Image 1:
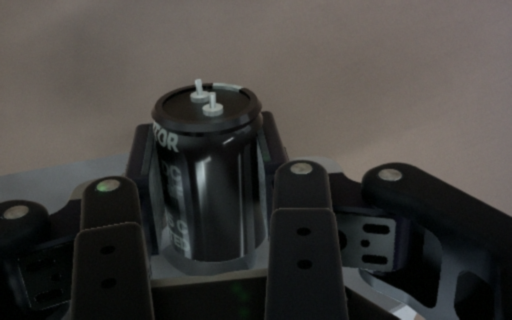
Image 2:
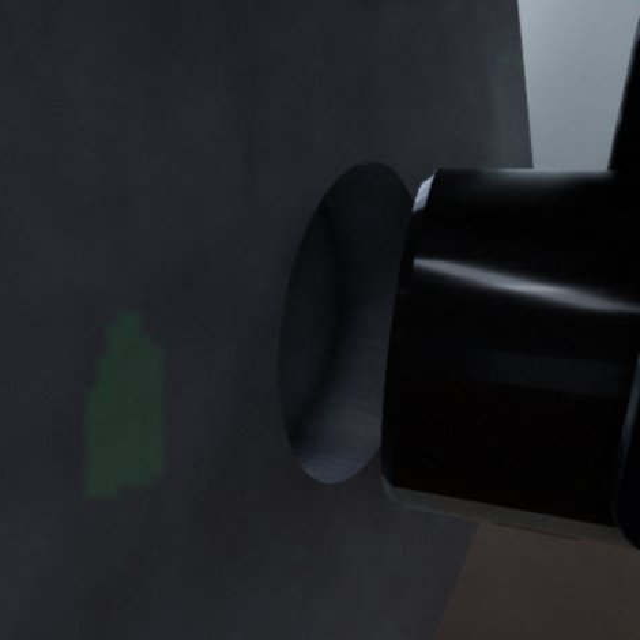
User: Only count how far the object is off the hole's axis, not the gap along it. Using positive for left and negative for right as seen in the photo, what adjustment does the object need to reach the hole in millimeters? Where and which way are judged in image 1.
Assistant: +2 mm

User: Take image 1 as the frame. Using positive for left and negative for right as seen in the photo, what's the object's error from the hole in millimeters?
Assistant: -2 mm

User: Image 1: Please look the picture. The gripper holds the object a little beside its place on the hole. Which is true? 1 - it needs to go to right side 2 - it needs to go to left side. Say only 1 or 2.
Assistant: 2

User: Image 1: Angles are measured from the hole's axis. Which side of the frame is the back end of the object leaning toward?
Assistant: Left
